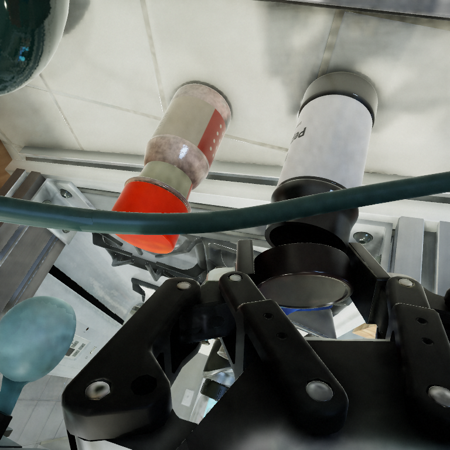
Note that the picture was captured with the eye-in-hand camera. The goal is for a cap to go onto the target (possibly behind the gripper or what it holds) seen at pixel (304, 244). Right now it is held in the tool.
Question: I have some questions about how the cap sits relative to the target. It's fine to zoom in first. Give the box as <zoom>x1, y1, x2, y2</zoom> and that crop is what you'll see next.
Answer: <zoom>220, 180, 410, 370</zoom>
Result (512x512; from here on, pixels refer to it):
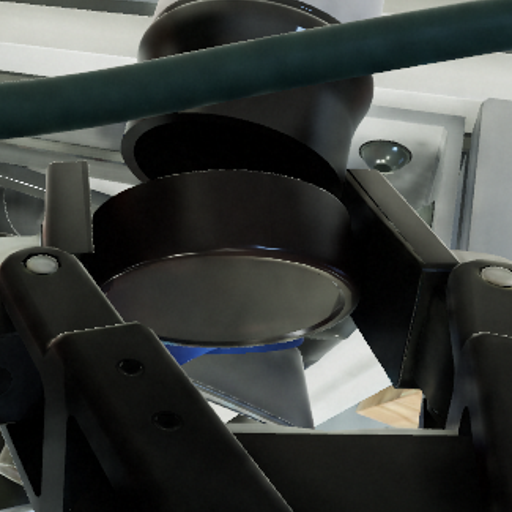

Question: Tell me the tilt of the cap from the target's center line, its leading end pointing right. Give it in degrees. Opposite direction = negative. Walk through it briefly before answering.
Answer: Leading end at [215, 231]
10 mm back along its center line: [219, 284]
If it were straight, that would be at [203, 283]
The difference has a component of 15.8 px right
At about 6.04 px/mm, that's 15.8 / 6.04 = 2.6 mm
Its rear end leans asin(2.6 / 10) = 15° that way, so its leading end points left
Answer: -15

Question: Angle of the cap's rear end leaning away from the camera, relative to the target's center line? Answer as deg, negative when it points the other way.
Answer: -3

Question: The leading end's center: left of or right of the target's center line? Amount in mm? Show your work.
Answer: Leading end at [215, 231], target at [226, 174]
Gap along the axis ≈ 11.6 mm
Pushed straight on, it lands at [229, 173]
Its miss has a component of 2.0 px right
Scale that way ≈ 5.65 px/mm
Offset = 2.0 / 5.65 = 0.4 mm
Answer: right, 0.4 mm

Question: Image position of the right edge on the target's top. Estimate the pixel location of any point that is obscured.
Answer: [341, 201]

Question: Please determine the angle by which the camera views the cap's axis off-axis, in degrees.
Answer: 65 deg

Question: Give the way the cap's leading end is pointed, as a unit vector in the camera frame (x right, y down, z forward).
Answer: [0.06, -0.85, 0.53]
